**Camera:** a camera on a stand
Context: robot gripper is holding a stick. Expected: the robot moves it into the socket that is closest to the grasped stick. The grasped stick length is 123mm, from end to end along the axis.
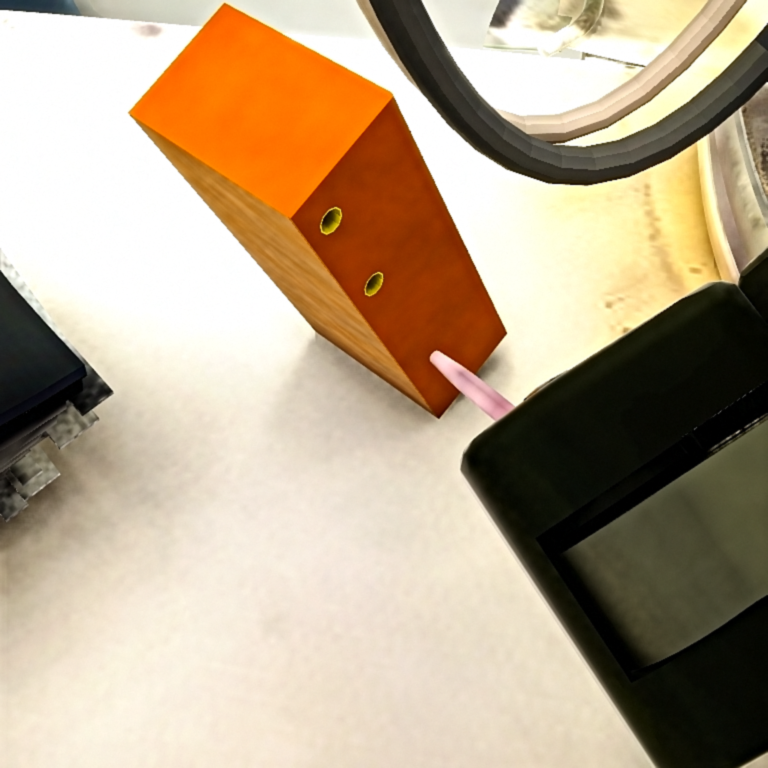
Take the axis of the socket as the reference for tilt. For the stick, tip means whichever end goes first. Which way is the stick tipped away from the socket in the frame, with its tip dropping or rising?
rising

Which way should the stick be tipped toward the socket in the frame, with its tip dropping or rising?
dropping

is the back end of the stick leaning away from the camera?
no

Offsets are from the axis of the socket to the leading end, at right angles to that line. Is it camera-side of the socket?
Yes.

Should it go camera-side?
No.

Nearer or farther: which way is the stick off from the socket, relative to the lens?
Nearer

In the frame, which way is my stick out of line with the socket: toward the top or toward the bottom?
bottom

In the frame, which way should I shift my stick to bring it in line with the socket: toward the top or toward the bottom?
top

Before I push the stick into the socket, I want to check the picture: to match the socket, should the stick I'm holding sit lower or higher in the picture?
higher
